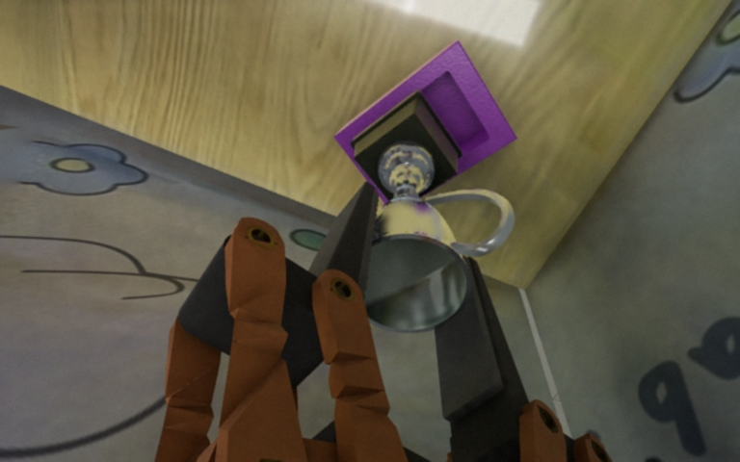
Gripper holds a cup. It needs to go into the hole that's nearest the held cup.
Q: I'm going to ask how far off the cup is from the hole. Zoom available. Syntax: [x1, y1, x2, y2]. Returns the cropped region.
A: [250, 0, 630, 380]
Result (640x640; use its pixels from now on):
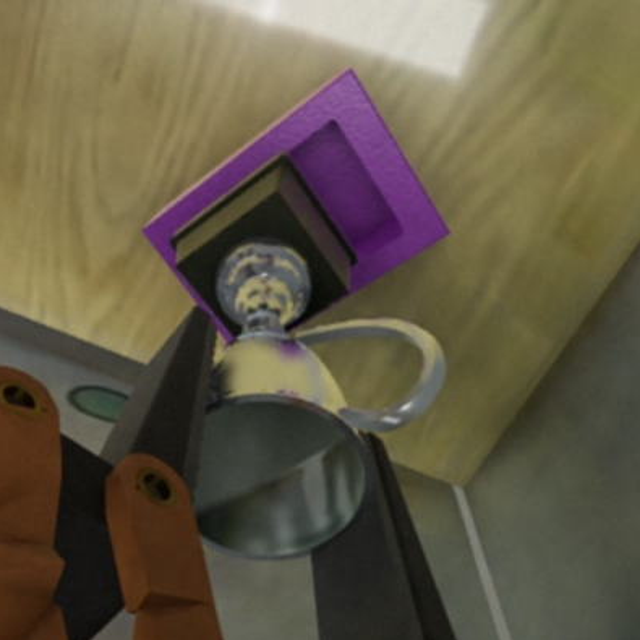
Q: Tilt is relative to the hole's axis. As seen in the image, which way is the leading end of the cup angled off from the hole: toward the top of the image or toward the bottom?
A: top
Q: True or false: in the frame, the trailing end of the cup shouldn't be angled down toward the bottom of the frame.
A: True
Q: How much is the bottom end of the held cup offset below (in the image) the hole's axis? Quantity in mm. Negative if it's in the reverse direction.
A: 3.6
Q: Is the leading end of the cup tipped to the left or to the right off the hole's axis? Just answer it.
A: Left
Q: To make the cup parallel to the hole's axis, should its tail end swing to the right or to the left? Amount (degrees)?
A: Left, 4°
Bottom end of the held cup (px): (263, 244)
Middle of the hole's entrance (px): (308, 219)
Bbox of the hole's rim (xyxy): [213, 117, 406, 308]
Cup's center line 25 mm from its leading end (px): (262, 269)
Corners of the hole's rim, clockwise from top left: (213, 207), (334, 117), (406, 232), (285, 308)
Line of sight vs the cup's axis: 19°
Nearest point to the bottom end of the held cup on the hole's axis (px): (307, 236)
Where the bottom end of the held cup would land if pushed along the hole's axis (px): (268, 227)
